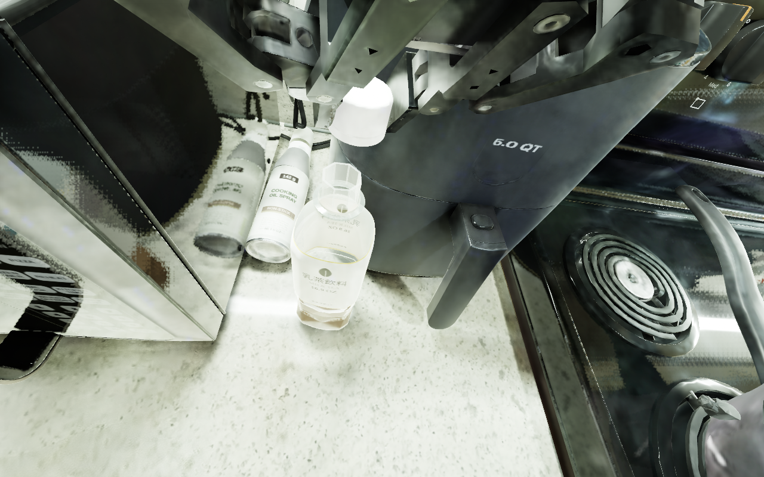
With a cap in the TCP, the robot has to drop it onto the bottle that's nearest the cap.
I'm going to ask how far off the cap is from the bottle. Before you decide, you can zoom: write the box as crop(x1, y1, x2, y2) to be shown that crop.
crop(270, 80, 420, 230)
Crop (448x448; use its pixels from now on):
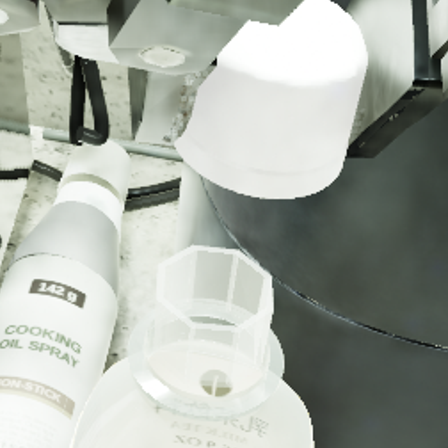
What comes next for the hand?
Shift the cap 4.0 mm to the left and 3.7 mm nearer to the camera. Then guide it straight on.
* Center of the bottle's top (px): [215, 287]
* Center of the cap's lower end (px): [258, 141]
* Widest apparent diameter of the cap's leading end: 177 px
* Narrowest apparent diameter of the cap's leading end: 105 px
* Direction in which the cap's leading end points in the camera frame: [-0.23, 0.54, 0.81]
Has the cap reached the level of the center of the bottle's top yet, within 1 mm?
No
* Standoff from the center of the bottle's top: 30.8 mm
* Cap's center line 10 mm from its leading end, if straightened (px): [266, 85]
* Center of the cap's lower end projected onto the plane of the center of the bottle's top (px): [237, 277]
